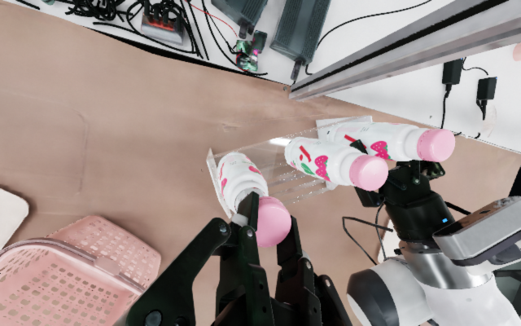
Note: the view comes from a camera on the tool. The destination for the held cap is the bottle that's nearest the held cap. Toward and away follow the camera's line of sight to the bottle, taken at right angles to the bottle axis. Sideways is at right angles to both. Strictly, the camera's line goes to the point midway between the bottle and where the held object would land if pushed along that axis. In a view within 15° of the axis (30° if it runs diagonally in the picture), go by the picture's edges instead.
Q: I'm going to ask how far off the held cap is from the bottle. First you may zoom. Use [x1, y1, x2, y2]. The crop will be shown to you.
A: [210, 170, 310, 270]
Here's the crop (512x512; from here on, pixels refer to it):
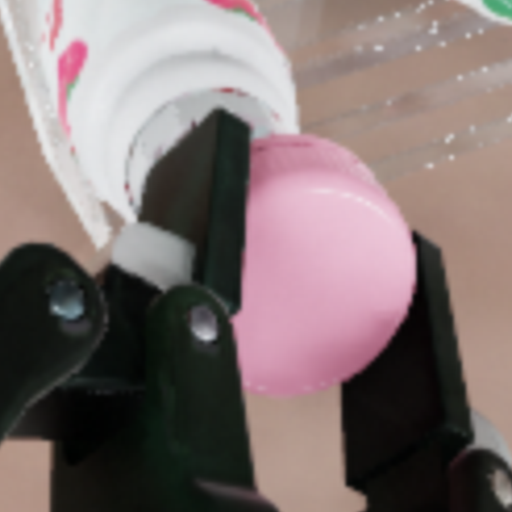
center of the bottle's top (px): (224, 197)
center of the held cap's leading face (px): (278, 241)
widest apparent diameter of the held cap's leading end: 231 px
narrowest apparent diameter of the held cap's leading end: 199 px
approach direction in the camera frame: [-0.23, -0.18, 0.96]
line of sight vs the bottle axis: 27°
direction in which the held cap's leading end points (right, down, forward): [-0.23, -0.22, 0.95]
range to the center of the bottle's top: 18.5 cm
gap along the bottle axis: 17.8 mm
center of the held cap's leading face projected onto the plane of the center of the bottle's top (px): (255, 198)
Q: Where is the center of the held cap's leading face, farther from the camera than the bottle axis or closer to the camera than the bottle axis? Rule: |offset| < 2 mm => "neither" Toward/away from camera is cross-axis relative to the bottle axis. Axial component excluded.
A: farther
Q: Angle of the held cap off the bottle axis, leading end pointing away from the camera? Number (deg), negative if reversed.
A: -2
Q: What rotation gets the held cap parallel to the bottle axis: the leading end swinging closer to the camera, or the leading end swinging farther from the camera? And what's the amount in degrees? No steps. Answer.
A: 2° farther
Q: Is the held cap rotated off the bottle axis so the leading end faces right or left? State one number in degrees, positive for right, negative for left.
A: 1
